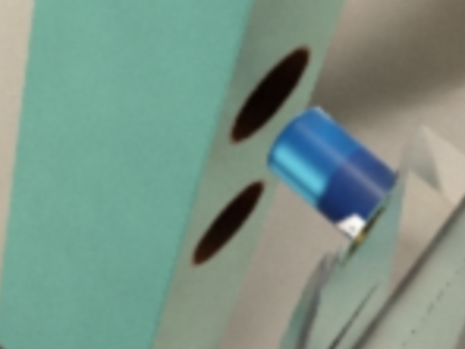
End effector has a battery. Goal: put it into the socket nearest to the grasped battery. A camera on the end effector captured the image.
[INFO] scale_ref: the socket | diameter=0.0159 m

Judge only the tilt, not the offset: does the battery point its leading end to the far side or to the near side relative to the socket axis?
Far side
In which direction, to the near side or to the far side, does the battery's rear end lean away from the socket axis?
Near side
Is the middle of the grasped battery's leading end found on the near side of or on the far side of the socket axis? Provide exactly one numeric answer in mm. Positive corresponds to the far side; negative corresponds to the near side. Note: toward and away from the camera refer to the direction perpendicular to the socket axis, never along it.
-7
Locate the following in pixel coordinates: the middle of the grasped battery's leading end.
(291, 136)
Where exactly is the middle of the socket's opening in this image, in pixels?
(270, 95)
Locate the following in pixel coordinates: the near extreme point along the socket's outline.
(258, 84)
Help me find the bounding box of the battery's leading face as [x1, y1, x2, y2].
[263, 104, 317, 167]
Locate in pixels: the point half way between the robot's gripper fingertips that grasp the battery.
(433, 258)
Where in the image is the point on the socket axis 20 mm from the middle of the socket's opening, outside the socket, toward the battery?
(382, 185)
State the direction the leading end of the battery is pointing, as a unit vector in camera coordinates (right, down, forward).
[-0.75, -0.56, 0.35]
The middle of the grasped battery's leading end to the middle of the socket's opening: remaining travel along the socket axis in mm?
8 mm
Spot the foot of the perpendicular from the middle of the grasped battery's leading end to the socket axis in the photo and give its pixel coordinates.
(312, 129)
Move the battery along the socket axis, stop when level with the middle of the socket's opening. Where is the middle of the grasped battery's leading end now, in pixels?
(247, 100)
